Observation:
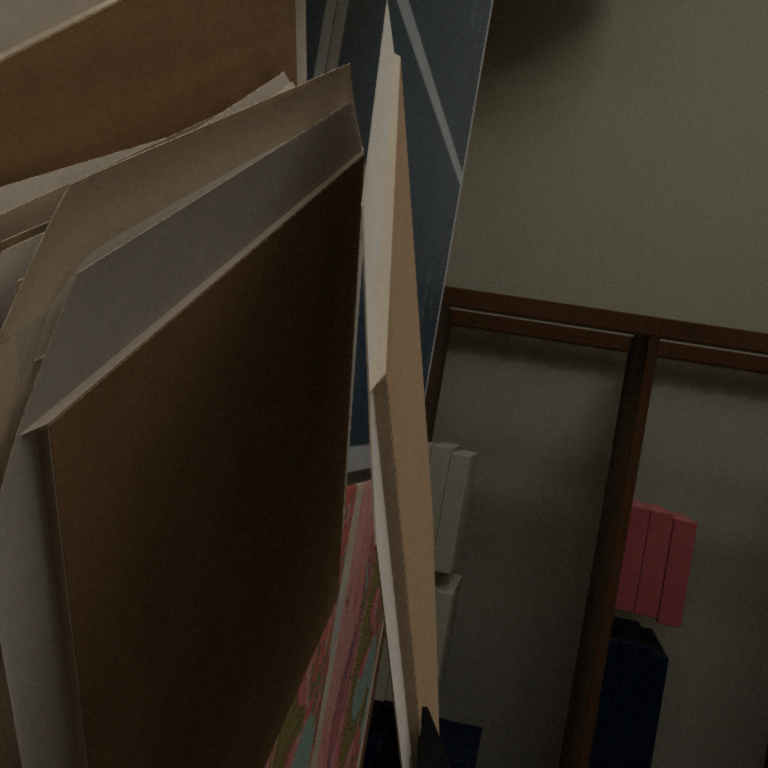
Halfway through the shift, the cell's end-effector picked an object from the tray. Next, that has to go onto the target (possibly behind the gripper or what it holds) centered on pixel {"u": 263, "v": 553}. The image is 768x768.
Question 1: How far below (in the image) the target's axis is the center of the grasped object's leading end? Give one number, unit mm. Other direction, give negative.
-26.1
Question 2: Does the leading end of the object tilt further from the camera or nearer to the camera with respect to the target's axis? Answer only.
Nearer
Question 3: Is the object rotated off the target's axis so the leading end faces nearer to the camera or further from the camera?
Nearer
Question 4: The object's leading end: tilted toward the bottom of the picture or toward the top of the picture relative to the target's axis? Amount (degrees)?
Down, 14°
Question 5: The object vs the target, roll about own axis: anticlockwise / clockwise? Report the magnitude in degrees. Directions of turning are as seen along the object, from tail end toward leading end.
Anticlockwise, 6°
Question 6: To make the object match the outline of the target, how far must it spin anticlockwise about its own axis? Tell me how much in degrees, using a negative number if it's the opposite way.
-6
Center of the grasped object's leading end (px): (411, 482)
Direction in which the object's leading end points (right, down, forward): [-1.00, 0.06, 0.07]
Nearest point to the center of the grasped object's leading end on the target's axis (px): (394, 580)
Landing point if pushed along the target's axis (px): (280, 458)
